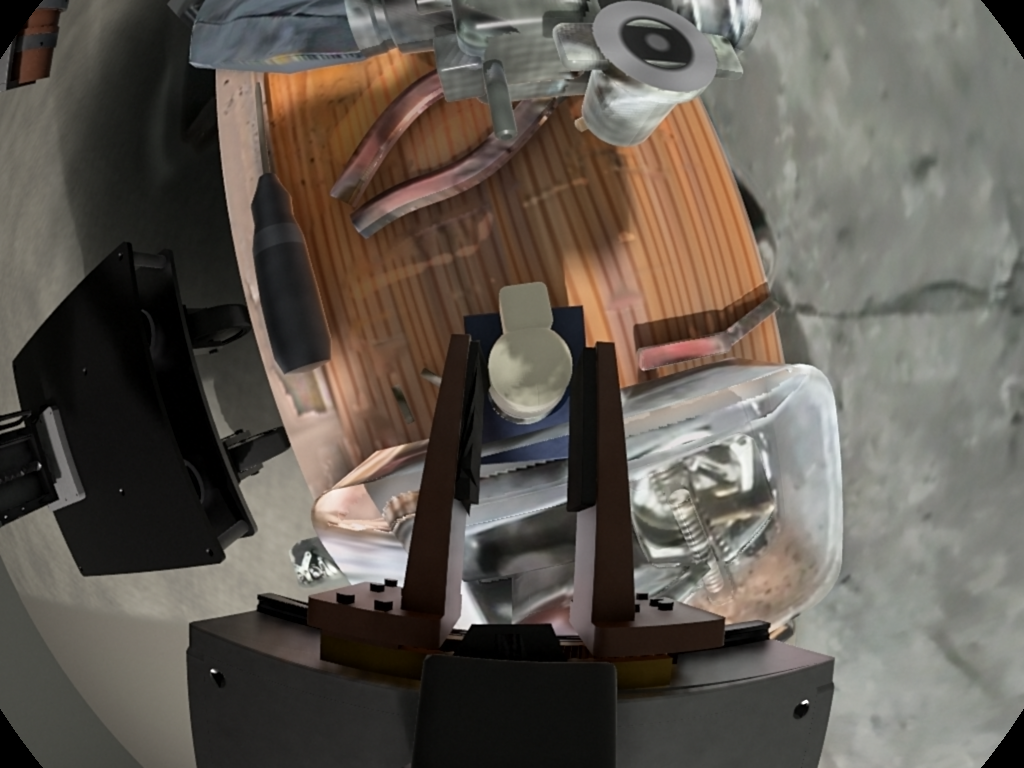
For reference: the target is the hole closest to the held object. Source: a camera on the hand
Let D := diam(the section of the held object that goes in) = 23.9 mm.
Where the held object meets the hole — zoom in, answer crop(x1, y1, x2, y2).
crop(420, 350, 610, 540)
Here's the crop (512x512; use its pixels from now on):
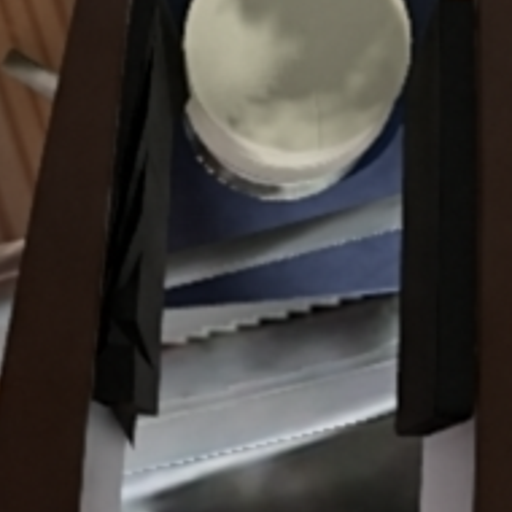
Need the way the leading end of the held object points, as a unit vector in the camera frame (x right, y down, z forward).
[-0.02, 0.17, 0.99]
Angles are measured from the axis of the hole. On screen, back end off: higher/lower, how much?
Higher, 17°
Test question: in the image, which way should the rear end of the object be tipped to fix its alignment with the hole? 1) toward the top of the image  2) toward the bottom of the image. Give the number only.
2
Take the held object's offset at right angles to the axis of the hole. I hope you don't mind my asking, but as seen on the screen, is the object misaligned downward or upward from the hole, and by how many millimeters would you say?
Downward, 1.1 mm
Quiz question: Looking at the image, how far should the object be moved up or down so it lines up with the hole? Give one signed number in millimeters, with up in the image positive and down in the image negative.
+1.1 mm
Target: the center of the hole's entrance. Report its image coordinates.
(309, 88)
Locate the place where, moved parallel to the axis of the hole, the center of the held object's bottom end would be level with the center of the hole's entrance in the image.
(278, 97)
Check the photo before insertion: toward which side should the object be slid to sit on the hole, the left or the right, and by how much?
The right, 4.0 mm
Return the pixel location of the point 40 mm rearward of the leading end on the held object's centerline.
(301, 32)
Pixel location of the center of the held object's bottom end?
(279, 102)
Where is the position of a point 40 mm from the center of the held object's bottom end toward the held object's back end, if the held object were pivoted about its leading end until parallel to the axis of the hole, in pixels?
(287, 169)
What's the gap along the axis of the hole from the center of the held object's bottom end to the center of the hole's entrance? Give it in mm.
Hard to tell when looking along the axis: roughly 0 to 10 mm. A look from the side would help.
